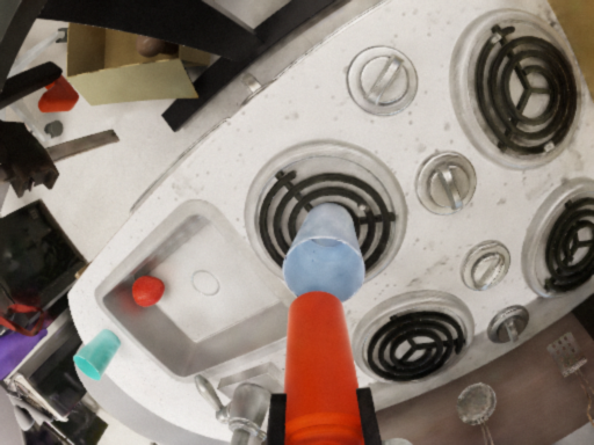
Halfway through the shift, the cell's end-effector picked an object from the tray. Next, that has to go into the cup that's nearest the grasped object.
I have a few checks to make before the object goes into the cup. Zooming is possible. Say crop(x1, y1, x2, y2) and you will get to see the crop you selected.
crop(190, 105, 530, 445)
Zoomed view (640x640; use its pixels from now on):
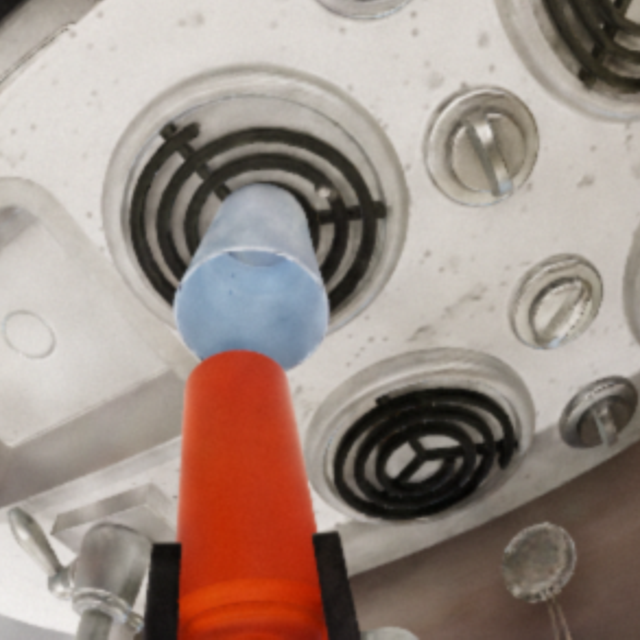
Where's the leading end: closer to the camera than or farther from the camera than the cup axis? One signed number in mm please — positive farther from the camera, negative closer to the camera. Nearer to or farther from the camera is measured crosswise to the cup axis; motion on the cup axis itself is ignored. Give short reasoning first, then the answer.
Leading end at [237, 389], cup at [251, 316]
Gap along the axis ≈ 7.7 mm
Pushed straight in, it lands at [238, 374]
Its miss has a component of 58.8 px farther from the camera
Scale that way ≈ 2.54 px/mm
Offset = 58.8 / 2.54 = 23.1 mm
=> 23.1
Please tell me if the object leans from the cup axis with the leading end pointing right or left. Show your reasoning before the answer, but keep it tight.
Leading end at [237, 389]
50 mm back along its center line: [245, 512]
If it were straight, that would be at [220, 513]
The difference has a component of 24.2 px right
At about 4.01 px/mm, that's 24.2 / 4.01 = 6.0 mm
Its tail end leans asin(6.0 / 50) = 7° that way, so its leading end points left
=> left
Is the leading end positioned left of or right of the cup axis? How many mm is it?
1.7 mm left
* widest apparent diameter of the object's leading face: 104 px
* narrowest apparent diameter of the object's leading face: 79 px
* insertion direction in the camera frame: [0.13, -0.39, 0.91]
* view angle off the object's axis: 39°
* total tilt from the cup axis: 7°
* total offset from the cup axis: 23.2 mm
